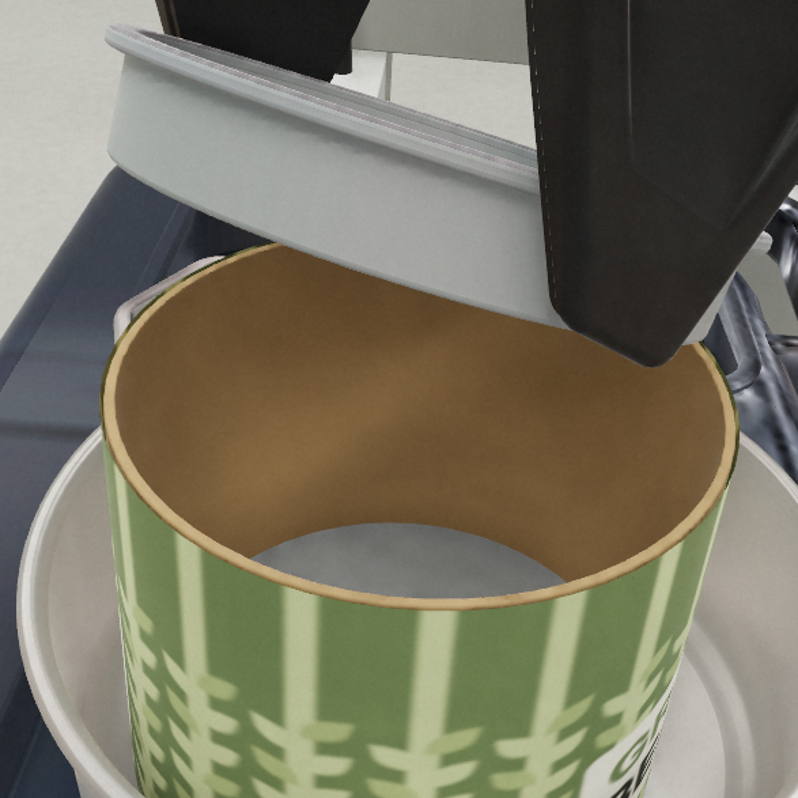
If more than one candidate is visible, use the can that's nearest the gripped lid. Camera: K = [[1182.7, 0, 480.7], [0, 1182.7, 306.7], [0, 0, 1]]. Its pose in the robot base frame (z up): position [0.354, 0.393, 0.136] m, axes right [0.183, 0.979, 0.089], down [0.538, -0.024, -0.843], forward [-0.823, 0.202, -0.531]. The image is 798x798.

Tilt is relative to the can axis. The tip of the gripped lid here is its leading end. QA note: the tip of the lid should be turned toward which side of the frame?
Right
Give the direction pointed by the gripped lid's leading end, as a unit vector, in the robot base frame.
[0.32, -0.29, -0.90]
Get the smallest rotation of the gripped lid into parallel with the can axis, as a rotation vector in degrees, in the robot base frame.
[17, 19, 0]
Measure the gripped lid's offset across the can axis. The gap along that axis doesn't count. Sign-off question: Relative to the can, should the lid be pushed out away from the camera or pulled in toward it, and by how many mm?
In toward the camera, 3 mm
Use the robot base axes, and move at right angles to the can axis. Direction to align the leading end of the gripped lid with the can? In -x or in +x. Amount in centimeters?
+x, 0.3 cm
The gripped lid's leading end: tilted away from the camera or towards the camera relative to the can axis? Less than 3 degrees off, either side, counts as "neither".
Towards
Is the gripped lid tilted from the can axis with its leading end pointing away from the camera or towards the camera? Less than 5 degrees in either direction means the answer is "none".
Towards
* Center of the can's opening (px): (426, 376)
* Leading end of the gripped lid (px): (414, 237)
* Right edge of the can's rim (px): (722, 397)
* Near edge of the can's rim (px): (413, 599)
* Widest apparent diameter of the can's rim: 605 px
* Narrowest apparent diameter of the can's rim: 363 px
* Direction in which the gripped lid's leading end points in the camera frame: [-0.31, 0.94, 0.16]
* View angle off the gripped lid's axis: 83 degrees
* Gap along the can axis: 1.4 cm
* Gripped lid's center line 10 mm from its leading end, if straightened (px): (420, 142)
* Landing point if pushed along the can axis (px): (406, 357)
